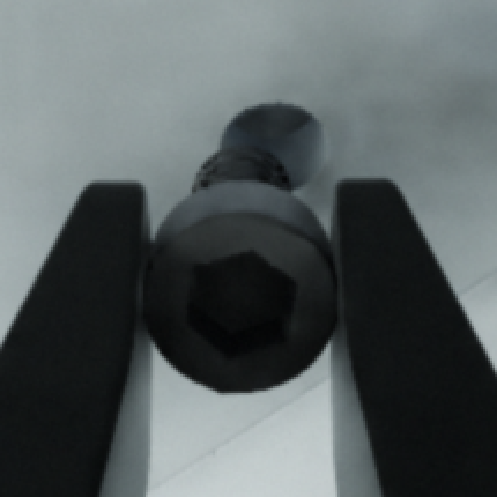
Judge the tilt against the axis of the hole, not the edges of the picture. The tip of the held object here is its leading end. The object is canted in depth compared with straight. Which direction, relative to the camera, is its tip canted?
Away from the camera
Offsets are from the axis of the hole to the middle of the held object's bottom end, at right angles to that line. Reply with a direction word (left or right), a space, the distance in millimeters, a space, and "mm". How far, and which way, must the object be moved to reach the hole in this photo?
right 2.9 mm
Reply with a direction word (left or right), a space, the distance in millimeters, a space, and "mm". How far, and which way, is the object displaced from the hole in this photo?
left 2.9 mm
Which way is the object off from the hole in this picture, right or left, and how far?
Left, 2.9 mm
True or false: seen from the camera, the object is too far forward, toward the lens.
False
